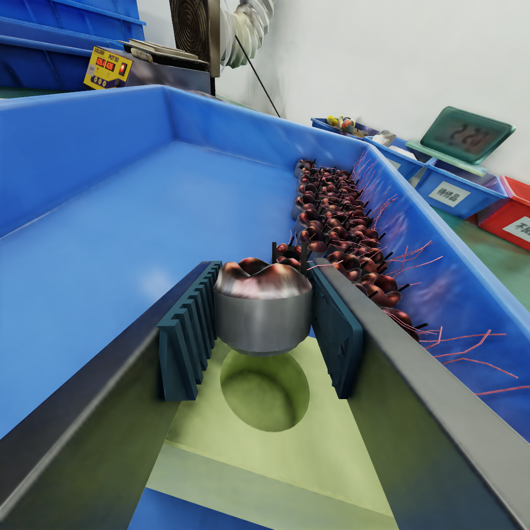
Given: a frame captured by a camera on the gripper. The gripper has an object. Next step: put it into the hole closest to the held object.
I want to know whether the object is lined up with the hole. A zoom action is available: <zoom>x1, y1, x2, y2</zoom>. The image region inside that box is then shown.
<zoom>110, 180, 410, 480</zoom>
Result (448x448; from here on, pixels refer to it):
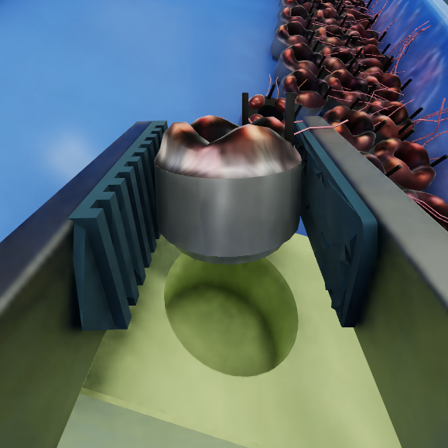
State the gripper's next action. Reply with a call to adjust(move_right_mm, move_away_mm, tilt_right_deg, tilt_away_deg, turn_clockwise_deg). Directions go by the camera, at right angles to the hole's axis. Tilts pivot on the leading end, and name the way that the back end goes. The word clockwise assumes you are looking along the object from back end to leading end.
adjust(6.4, -0.8, 17, -6, 0)
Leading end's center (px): [228, 225]
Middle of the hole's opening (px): [232, 291]
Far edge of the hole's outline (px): [245, 246]
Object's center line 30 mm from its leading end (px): [227, 111]
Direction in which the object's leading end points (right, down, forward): [0.01, 0.99, 0.14]
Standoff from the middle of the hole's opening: 19.3 mm
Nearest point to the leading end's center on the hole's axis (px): [251, 237]
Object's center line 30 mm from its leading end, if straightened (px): [261, 119]
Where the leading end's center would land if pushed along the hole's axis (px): [212, 280]
